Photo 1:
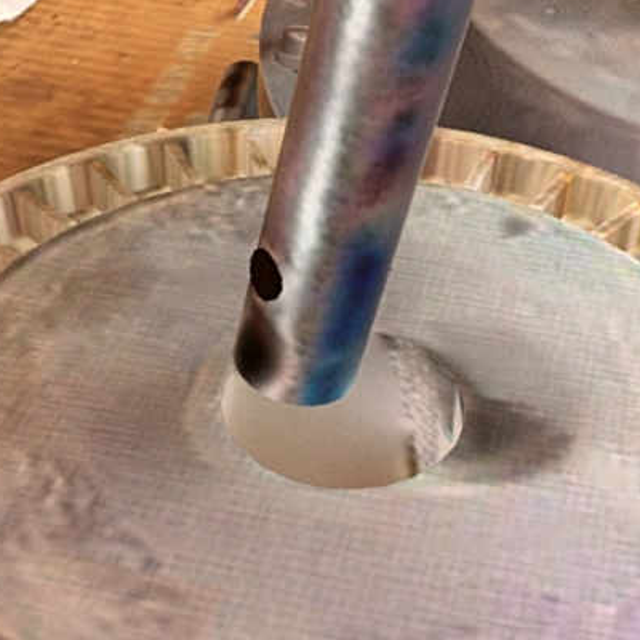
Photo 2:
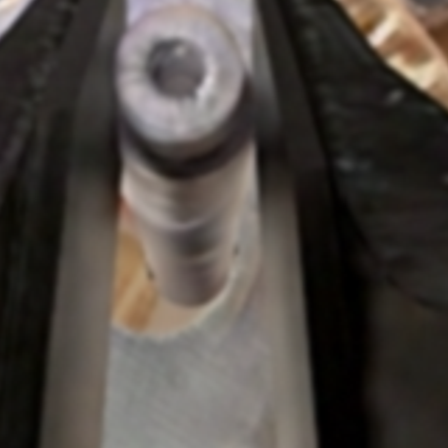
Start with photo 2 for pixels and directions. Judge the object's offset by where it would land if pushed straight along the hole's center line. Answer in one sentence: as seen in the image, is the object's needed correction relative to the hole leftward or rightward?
Its needed correction is leftward.
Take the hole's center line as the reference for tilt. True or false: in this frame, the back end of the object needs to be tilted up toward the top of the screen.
False
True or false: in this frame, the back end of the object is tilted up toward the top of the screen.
True
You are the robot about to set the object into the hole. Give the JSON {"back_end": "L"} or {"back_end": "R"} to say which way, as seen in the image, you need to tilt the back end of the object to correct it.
{"back_end": "R"}
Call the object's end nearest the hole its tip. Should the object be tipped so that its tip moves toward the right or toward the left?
Its tip should move toward the left.
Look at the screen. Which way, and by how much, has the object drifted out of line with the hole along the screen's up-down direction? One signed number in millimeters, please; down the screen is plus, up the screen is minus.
+2.9 mm
